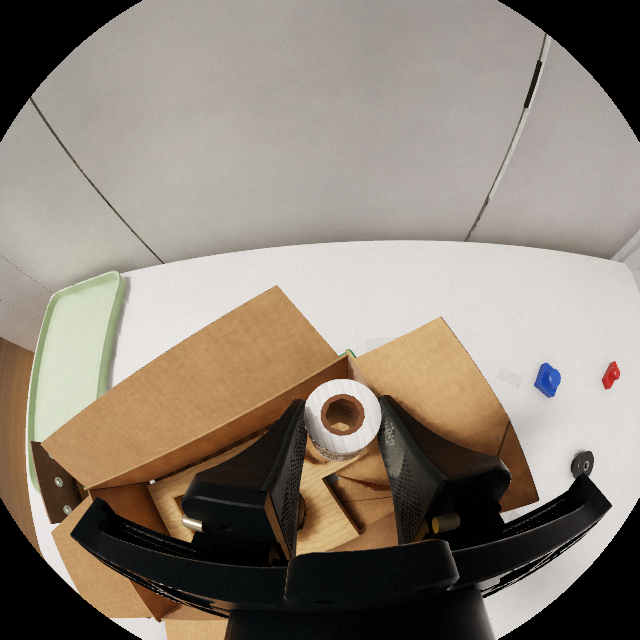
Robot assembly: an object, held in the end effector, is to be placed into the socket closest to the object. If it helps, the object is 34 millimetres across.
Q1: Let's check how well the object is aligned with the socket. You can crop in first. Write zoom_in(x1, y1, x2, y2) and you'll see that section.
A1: zoom_in(270, 340, 440, 510)
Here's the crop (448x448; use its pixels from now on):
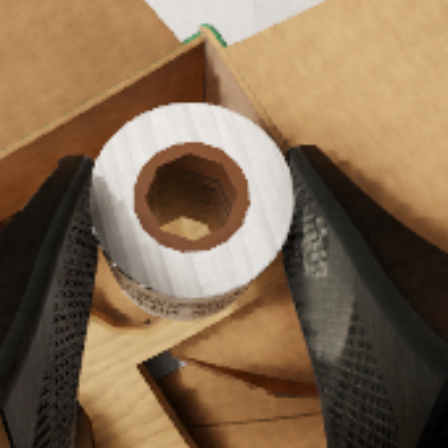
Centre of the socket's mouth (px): (131, 268)
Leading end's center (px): (184, 248)
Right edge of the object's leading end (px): (258, 246)
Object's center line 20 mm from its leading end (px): (186, 229)
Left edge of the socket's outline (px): (64, 267)
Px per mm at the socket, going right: 3.5
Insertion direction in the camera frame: [0.10, 0.38, 0.92]
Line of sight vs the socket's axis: 8°
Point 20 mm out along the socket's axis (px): (124, 275)
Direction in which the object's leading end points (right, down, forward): [0.05, 0.60, 0.80]
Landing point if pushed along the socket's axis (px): (187, 239)
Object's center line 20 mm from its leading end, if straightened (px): (181, 254)
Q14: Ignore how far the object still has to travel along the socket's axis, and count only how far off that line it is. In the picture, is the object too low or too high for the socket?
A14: It's too high in the picture.
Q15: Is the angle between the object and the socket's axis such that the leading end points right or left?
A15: Left
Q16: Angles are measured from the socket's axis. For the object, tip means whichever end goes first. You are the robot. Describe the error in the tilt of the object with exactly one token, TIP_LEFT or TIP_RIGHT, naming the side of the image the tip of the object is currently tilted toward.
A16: TIP_LEFT
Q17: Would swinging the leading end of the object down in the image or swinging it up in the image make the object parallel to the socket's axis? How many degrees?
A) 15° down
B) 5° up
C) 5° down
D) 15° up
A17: D
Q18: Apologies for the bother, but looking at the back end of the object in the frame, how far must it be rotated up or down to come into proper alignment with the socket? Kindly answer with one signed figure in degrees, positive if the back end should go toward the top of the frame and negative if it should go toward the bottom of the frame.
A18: -15°
